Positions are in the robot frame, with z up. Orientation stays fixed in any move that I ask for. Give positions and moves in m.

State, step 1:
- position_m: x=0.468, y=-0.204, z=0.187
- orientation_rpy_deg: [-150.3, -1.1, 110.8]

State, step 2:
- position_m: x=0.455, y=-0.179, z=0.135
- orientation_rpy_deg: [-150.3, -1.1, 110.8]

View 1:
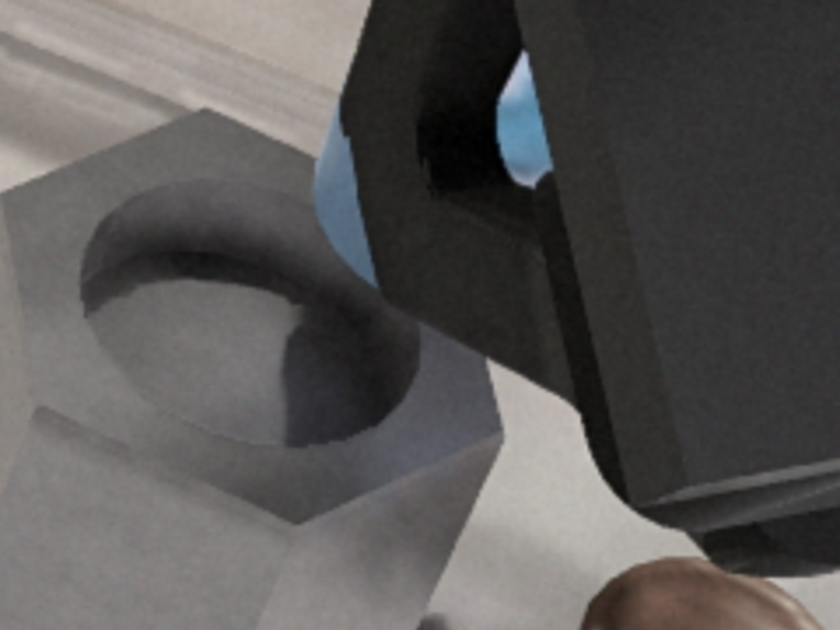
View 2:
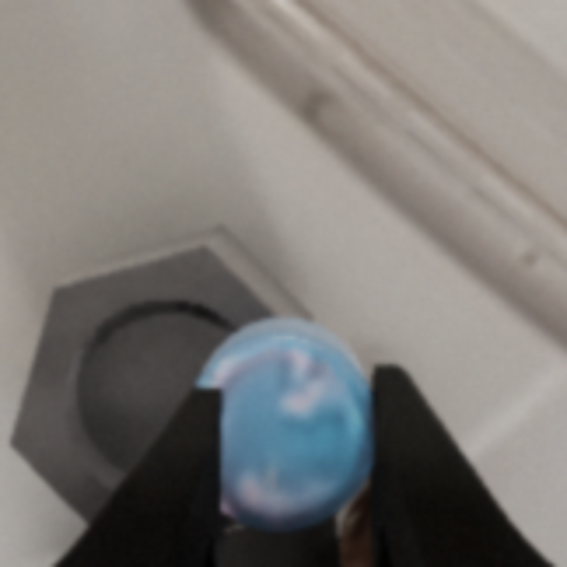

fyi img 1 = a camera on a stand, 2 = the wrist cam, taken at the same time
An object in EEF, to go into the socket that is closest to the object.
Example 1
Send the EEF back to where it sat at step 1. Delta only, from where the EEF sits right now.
x=0.013, y=-0.025, z=0.052
